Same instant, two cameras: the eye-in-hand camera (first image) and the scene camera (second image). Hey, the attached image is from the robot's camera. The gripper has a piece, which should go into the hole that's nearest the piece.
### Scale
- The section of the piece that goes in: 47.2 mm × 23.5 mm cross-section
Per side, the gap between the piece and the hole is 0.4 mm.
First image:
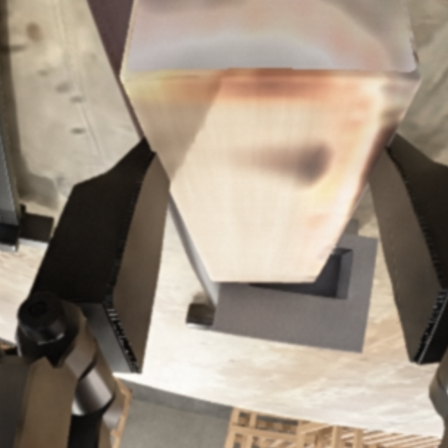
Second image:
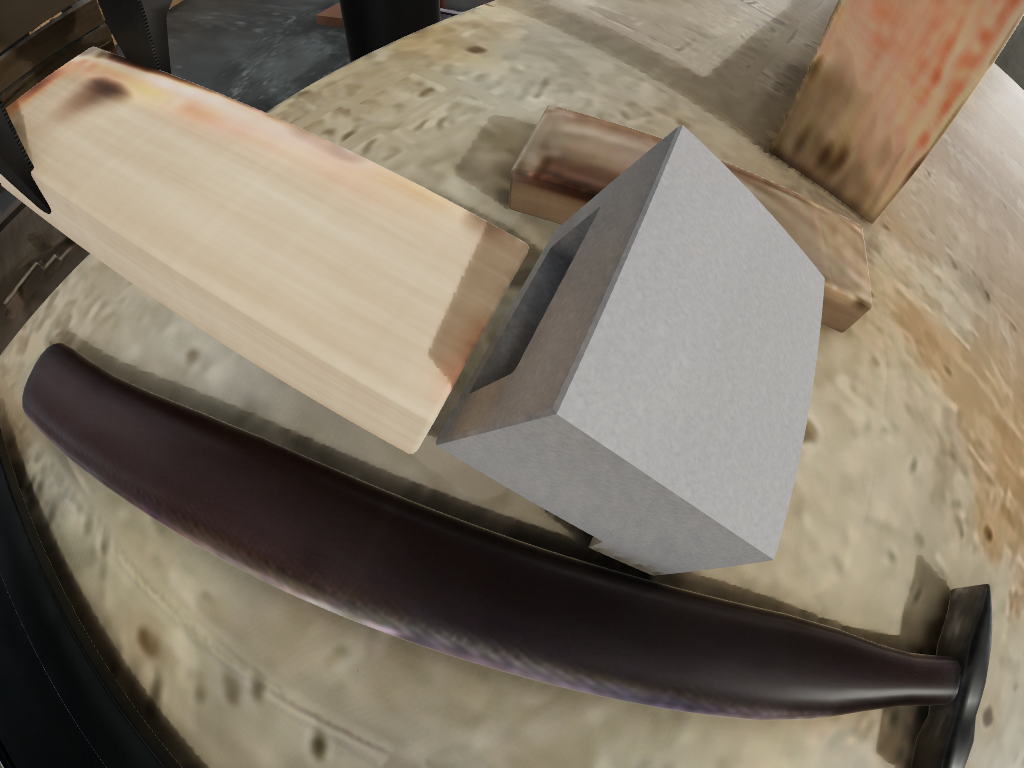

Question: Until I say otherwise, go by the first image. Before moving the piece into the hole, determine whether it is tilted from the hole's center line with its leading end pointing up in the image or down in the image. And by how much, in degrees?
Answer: 10° down
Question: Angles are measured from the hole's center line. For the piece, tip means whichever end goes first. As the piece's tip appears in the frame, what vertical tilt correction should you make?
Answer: Tip tilted up
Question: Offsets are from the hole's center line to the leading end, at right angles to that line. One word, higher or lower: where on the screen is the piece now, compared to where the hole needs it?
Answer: higher
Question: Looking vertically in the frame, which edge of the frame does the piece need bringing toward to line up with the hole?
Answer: The bottom edge
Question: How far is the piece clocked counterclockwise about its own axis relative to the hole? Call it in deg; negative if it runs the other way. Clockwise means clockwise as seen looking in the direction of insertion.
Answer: 9
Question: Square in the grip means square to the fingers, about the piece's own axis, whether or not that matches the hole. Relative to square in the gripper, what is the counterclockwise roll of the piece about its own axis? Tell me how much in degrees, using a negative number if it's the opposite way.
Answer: -2
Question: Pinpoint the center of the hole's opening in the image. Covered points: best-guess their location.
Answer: (301, 267)
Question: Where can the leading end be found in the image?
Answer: (263, 257)
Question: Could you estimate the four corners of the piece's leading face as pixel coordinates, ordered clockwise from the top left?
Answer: (212, 232), (313, 232), (314, 282), (210, 281)
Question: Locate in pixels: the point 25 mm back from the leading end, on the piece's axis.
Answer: (263, 242)
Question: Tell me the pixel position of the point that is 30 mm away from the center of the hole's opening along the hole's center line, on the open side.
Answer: (306, 264)
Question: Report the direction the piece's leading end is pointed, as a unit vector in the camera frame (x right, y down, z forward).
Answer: [0.06, 0.39, 0.92]
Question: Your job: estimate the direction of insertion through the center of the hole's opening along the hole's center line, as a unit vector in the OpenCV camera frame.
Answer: [0.07, 0.22, 0.97]
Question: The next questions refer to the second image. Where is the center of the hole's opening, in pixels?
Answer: (536, 297)
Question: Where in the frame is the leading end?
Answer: (473, 348)
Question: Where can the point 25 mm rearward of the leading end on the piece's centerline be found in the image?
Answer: (371, 290)
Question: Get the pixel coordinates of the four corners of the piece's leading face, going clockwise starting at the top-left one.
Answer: (532, 244), (434, 421), (413, 458), (499, 300)
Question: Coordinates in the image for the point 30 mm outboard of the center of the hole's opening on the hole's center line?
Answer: (426, 219)
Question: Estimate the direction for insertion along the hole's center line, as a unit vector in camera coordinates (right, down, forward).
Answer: [0.80, 0.54, 0.27]
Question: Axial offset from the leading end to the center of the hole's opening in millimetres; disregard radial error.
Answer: 6 mm
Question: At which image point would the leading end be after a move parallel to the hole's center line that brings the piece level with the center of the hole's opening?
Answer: (497, 364)
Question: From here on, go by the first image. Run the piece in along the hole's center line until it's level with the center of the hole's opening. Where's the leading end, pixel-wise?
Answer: (263, 258)
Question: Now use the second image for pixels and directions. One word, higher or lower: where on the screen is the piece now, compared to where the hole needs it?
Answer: lower
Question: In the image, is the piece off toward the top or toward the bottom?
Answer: Bottom
